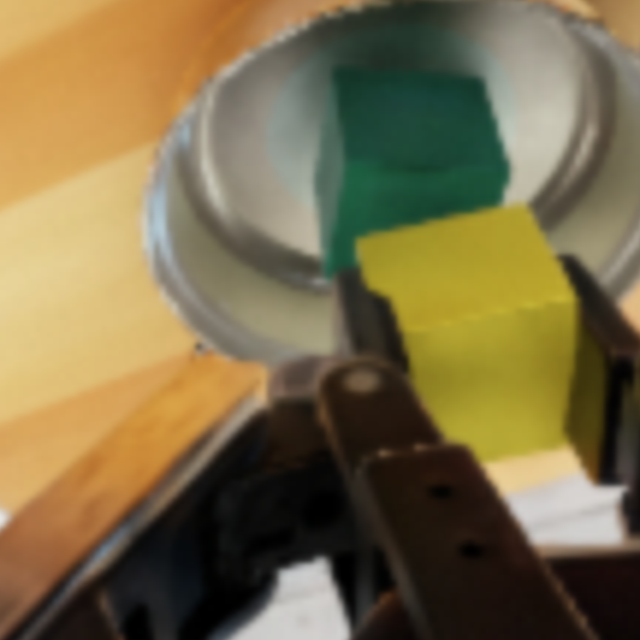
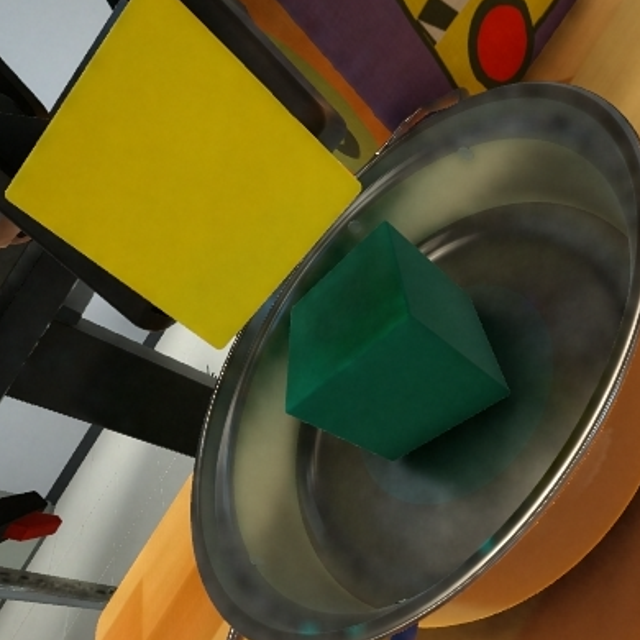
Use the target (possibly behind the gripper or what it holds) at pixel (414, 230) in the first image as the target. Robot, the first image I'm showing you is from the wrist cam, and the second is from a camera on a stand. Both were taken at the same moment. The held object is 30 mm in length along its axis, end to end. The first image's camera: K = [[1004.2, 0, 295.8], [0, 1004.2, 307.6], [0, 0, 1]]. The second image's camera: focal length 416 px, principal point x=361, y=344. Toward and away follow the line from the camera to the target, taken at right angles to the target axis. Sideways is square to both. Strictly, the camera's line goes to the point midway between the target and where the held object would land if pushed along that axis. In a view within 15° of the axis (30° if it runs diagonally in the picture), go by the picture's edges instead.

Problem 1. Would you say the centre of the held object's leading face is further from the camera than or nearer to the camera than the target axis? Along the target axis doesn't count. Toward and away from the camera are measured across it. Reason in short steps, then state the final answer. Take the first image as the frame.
The first image: leading end at x=449, y=288, target at x=414, y=230
The second image: leading end at x=292, y=255, target at x=335, y=311
Let g be the gap along the axis, d the offset away from the first image's camera, and s the offset to the right in the first image
s ≈ 4.1 mm
In the first image it looks 11.2 mm out along the axis: 0.7 g + 0.72 d - 0.01 s = 11.2
In the second image it looks 10.7 mm out along the axis: 0.9 g - 0.44 d - 0.08 s = 10.7
Solving: g = 13.5 mm, d = 2.5 mm
Final answer: further
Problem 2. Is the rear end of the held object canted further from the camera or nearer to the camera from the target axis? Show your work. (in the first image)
Leading end at x=449, y=288
20 mm back along its center line: x=474, y=357
If it were straight, that would be at x=469, y=378
The difference has a component of 17.4 px nearer to the camera
At about 3.81 px/mm, that's 17.4 / 3.81 = 4.6 mm
Its rear end leans asin(4.6 / 20) = 13° that way, so its leading end points further from the camera
Final answer: nearer
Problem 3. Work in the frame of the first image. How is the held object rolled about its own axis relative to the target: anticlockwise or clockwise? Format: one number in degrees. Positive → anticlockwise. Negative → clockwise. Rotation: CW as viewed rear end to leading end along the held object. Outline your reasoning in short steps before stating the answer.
Across its leading end, its midline runs from x=368, y=306 to x=532, y=271
Matched to the target, that would run from x=368, y=285 to x=530, y=292
So it's rolled about 17° anticlockwise
Final answer: +17
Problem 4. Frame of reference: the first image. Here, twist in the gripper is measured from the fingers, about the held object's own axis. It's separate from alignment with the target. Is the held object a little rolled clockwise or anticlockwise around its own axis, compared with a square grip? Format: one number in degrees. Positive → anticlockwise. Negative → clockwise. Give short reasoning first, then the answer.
Across its leading end, its midline runs from x=368, y=306 to x=532, y=271
Square in the fingers, that would run from x=367, y=293 to x=531, y=283
So it's rolled about 10° anticlockwise
Final answer: +10
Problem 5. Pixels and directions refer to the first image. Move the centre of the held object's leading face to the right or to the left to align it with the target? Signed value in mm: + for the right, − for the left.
-4.1
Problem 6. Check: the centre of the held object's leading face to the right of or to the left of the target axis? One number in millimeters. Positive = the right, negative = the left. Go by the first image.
+4.1
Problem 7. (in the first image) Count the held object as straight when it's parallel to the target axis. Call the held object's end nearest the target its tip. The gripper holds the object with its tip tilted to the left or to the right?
The tip is tilted to the left.
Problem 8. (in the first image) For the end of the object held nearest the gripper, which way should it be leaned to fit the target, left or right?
left
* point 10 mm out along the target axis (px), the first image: x=422, y=269
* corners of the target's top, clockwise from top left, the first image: x=345, y=163, x=515, y=171, x=474, y=289, x=322, y=284
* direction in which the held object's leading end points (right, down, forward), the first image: [-0.07, -0.56, 0.83]
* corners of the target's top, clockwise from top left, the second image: x=289, y=308, x=384, y=216, x=409, y=315, x=282, y=415
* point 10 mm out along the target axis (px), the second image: x=292, y=282
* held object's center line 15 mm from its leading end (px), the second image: x=213, y=187
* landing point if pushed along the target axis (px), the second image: x=353, y=299
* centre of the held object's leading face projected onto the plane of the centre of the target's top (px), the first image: x=438, y=235
